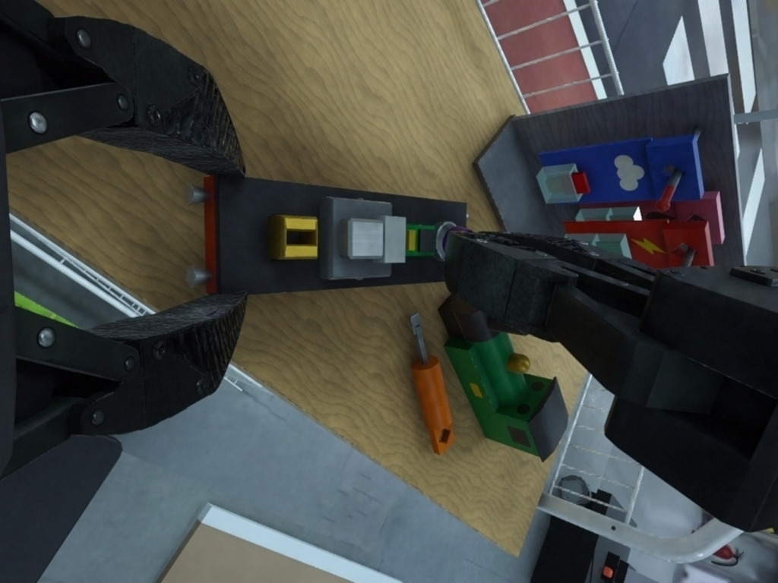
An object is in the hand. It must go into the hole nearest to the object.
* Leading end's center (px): [454, 241]
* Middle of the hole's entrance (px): [448, 241]
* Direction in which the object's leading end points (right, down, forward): [-0.48, -0.30, 0.82]
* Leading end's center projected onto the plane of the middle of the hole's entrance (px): [449, 241]

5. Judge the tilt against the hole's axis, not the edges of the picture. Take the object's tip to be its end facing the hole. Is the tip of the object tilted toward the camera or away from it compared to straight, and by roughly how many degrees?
Away from the camera, 14.6°

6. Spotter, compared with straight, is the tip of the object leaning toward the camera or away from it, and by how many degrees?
Away from the camera, 14.6°

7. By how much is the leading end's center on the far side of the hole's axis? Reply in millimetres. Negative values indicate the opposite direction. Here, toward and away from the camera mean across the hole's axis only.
0
